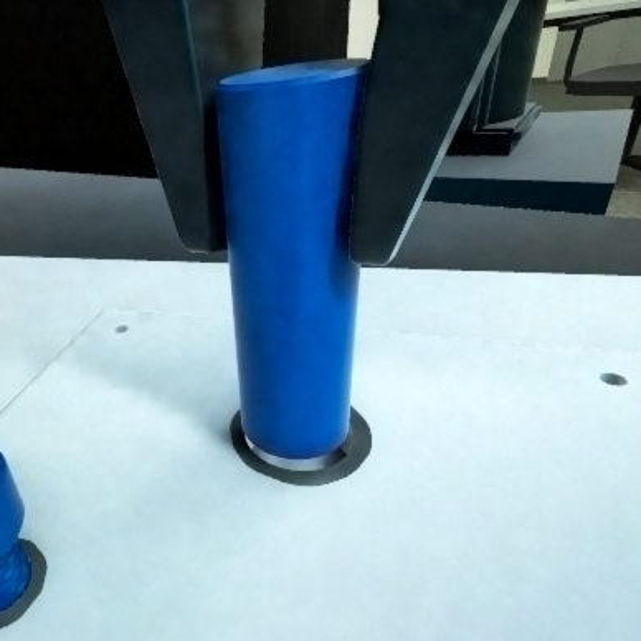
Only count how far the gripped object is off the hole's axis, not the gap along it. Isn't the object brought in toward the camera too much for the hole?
Yes
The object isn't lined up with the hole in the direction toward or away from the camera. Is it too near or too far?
Too near
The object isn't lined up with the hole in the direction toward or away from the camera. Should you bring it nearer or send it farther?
Farther
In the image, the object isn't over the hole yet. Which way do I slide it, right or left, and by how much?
Right, 1 mm
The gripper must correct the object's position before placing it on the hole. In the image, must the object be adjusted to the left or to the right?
To the right
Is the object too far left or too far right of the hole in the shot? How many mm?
Left, 1 mm
